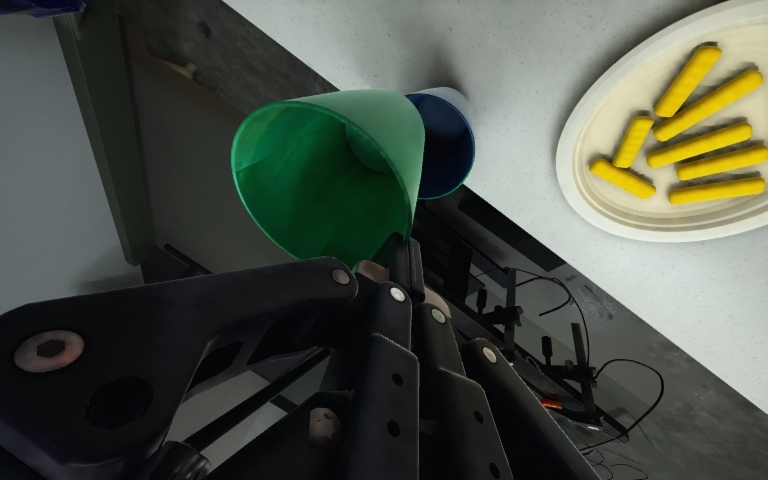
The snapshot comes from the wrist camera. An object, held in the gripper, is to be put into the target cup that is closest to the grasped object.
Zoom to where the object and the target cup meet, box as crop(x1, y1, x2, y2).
crop(230, 0, 510, 280)
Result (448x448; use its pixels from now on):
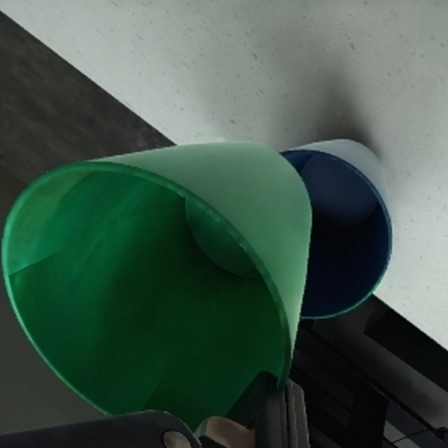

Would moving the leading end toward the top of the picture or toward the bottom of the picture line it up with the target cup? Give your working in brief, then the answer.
Leading end at (245, 214), target cup at (302, 244)
Gap along the axis ≈ 33.4 mm
Pushed straight in, it lands at (272, 187)
Its miss has a component of 52.4 px toward the top of the picture
Scale that way ≈ 2.25 px/mm
Offset = 52.4 / 2.25 = 23.3 mm
=> down

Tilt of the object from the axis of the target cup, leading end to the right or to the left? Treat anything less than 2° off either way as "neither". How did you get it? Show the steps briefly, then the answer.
Leading end at (245, 214)
50 mm back along its center line: (192, 272)
If it were straight, that would be at (188, 272)
The difference has a component of 4.0 px to the right
At about 3.03 px/mm, that's 4.0 / 3.03 = 1.3 mm
Its tail end leans asin(1.3 / 50) = 1° that way, so its leading end points to the left
=> neither
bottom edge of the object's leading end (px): (245, 276)
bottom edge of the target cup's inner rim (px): (296, 315)
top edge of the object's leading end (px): (245, 139)
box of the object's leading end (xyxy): [183, 139, 312, 277]
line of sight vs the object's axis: 28°
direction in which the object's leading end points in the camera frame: [0.32, -0.61, 0.72]
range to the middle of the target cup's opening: 22.2 cm
